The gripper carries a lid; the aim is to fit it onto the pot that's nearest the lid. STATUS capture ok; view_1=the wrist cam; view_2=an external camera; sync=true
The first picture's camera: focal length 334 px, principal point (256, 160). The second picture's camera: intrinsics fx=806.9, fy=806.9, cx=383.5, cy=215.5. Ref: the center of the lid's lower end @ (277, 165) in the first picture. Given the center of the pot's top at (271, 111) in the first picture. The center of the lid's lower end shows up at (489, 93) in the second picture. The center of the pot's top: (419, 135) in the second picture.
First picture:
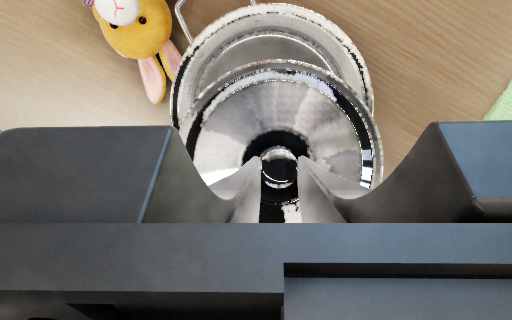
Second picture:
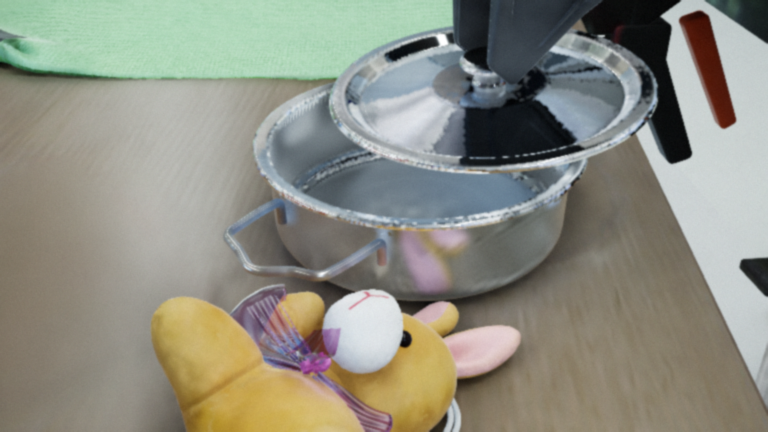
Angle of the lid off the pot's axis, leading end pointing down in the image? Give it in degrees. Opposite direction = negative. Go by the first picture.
4.9
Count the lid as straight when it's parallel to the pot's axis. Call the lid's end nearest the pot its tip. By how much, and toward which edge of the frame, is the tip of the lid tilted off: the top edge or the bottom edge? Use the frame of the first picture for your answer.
4.9° toward the bottom edge
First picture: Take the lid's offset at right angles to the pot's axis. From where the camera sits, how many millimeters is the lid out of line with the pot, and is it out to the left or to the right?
2.9 mm, to the right
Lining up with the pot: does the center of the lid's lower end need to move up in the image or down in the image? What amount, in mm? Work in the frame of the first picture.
up, 25.3 mm
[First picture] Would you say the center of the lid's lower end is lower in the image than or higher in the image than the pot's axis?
lower
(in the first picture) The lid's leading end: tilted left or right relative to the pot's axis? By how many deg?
right, 0.2°
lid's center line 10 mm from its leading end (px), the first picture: (278, 168)
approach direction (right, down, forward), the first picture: [0.01, -0.18, 0.98]
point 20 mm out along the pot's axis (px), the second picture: (420, 72)
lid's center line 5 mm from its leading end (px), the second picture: (489, 79)
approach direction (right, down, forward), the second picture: [0.01, 0.84, 0.54]
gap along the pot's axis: 7.2 mm
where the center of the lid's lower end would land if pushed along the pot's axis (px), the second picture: (488, 115)
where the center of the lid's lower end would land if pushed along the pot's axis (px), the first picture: (276, 163)
